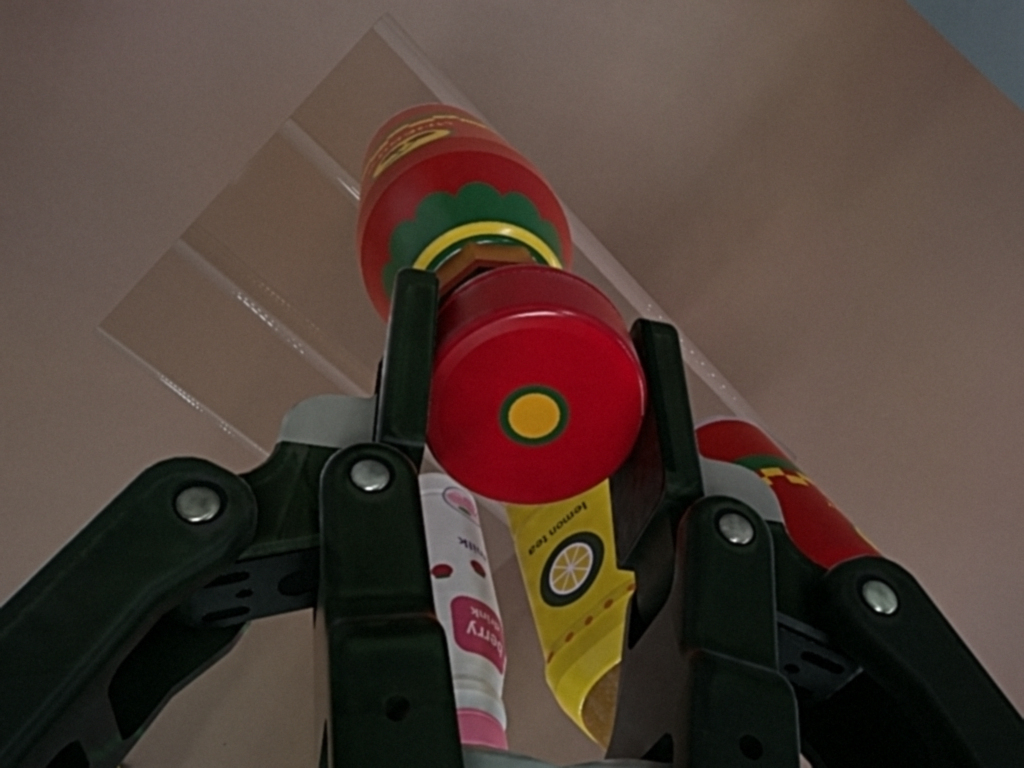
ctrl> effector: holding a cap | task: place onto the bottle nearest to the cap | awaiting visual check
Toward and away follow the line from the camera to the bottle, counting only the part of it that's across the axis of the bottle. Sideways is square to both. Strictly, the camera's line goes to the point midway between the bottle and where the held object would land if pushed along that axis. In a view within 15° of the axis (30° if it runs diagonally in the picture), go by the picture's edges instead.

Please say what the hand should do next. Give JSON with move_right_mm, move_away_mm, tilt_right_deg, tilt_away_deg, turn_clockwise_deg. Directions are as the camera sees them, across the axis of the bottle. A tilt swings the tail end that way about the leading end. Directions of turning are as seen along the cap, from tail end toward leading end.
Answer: {"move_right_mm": -2.5, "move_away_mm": 1.4, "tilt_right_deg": 7, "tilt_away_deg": -2, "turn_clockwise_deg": 0}
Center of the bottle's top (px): [498, 331]
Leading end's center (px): [525, 361]
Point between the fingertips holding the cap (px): [526, 339]
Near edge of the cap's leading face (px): [485, 269]
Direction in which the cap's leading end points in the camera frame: [-0.05, -0.46, 0.88]
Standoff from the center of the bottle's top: 22 mm
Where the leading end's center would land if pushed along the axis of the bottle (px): [506, 320]
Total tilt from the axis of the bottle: 7 deg
